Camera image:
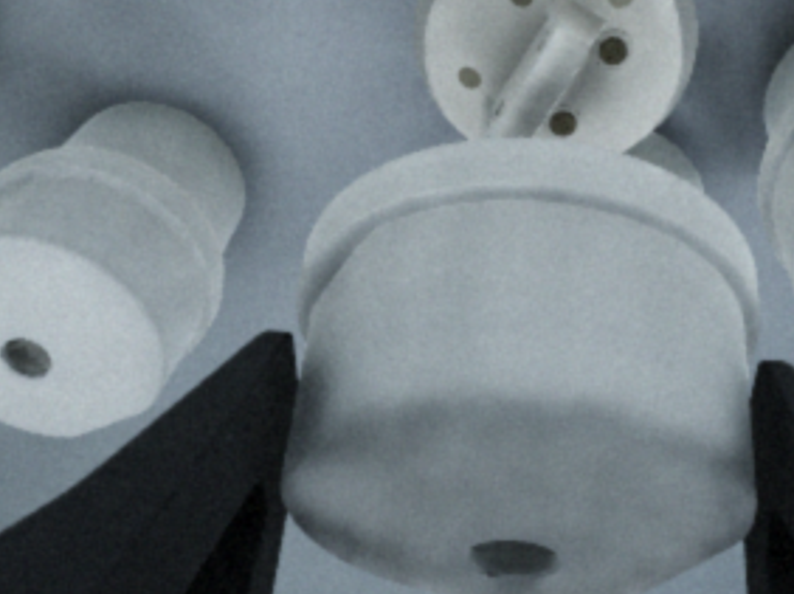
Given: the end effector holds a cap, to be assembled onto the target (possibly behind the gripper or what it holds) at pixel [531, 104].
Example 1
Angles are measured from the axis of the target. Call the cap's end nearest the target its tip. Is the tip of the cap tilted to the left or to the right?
The tip is tilted to the left.
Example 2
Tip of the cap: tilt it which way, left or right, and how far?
3° to the right
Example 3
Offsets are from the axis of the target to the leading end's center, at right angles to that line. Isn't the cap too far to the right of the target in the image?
Yes
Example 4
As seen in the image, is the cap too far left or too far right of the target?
Too far right
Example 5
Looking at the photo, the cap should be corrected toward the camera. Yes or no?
Yes
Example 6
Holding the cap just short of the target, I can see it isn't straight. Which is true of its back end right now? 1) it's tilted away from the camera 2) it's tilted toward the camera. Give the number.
1
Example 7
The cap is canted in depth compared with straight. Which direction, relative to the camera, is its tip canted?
Toward the camera
